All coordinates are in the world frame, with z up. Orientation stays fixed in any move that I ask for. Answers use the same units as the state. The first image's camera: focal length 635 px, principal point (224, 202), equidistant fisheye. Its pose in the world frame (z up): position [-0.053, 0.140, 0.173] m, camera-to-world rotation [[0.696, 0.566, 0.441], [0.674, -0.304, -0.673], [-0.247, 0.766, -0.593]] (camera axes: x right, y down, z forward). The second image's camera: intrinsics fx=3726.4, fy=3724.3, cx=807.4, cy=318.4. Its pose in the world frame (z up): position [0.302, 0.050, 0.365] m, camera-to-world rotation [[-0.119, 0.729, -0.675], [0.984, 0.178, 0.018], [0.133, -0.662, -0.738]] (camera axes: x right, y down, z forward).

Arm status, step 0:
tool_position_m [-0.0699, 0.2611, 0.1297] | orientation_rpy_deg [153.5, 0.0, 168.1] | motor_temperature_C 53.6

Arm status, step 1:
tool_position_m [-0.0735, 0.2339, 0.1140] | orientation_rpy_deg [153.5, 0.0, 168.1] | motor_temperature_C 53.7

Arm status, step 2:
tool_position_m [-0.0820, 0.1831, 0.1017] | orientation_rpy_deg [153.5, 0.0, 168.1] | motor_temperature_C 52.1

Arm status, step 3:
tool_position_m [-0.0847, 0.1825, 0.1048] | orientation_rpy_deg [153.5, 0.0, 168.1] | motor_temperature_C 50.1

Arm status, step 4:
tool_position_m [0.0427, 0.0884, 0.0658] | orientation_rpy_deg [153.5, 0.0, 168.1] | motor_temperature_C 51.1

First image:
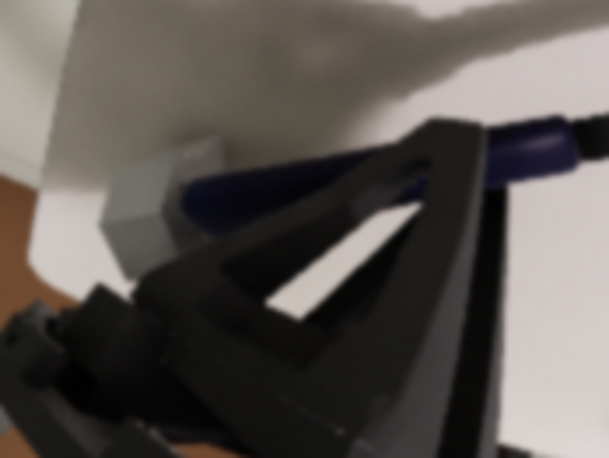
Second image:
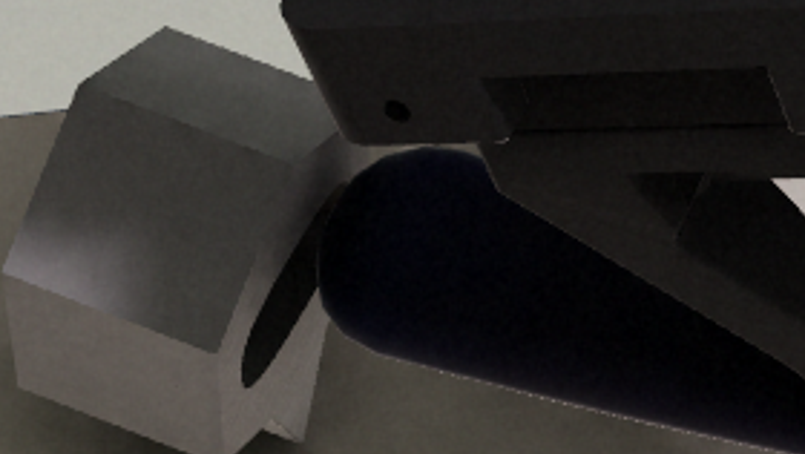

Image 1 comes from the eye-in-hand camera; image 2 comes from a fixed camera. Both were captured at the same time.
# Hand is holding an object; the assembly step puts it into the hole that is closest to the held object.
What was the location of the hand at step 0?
[-0.0699, 0.2611, 0.1297]

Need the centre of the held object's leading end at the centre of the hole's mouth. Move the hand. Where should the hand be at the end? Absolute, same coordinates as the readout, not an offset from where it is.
[0.0479, 0.0859, 0.0611]

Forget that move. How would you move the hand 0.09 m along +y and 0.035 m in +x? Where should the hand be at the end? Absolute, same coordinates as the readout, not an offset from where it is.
[0.0777, 0.1784, 0.0658]

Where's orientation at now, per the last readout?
[153.5, 0.0, 168.1]
